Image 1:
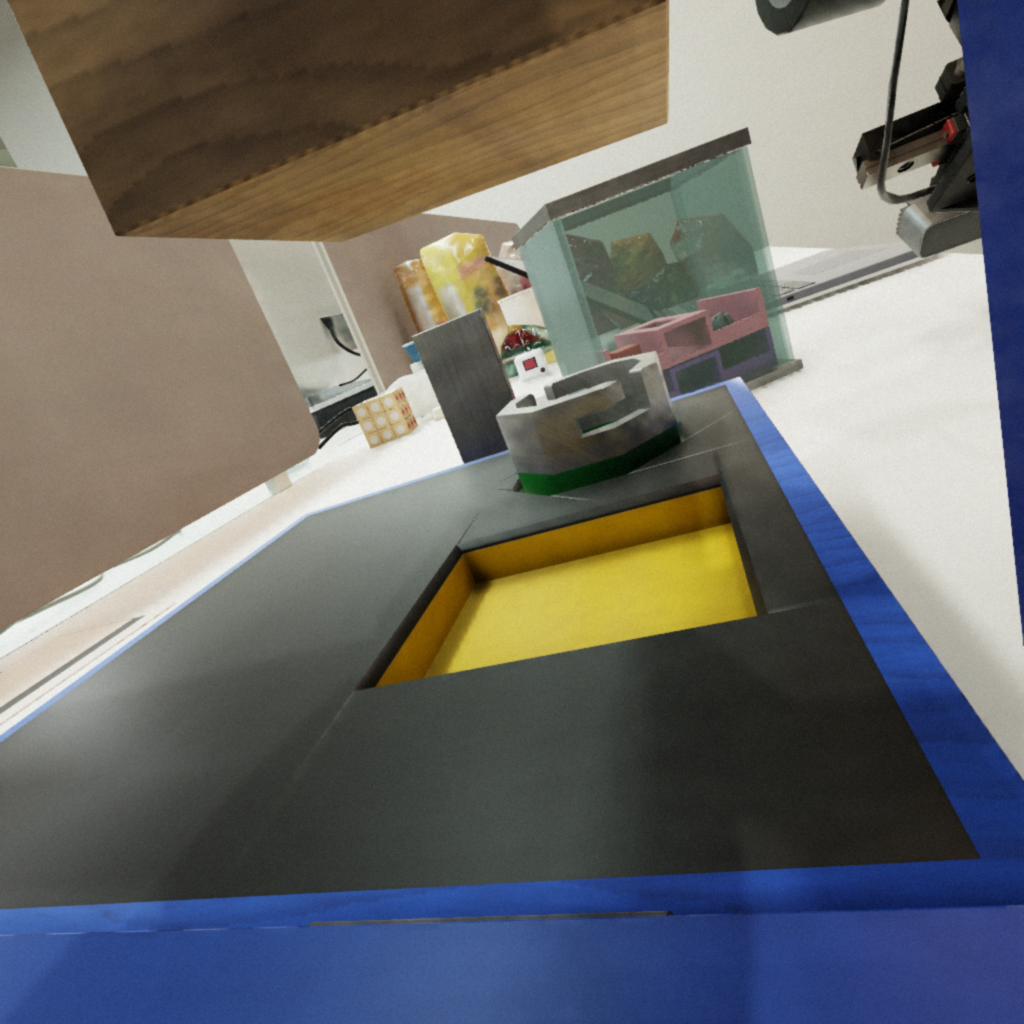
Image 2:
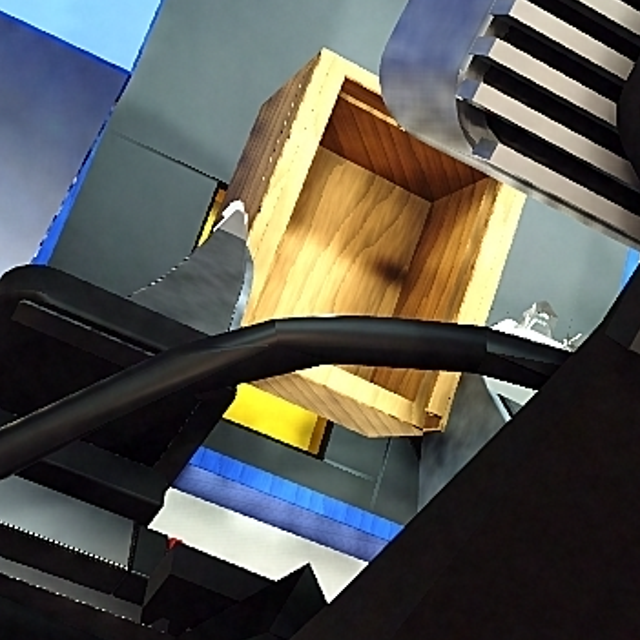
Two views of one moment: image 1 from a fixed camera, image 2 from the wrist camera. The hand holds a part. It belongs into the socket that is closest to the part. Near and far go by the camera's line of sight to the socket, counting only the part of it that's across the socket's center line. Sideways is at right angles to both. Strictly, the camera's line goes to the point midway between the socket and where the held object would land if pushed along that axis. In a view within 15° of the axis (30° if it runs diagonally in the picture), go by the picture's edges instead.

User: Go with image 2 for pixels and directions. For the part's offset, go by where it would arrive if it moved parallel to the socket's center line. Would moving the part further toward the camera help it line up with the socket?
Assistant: No

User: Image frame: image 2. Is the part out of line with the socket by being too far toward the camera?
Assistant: Yes

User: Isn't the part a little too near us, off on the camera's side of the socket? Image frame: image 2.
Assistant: Yes

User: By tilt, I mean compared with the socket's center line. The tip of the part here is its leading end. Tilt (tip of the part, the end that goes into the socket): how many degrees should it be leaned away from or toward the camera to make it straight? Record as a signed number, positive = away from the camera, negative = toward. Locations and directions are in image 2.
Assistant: -4°

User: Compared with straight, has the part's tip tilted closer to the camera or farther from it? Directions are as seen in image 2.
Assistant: Farther from the camera.

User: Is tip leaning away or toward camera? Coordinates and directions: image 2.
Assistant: away

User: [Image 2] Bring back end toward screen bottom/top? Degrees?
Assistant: Toward screen top, 3°
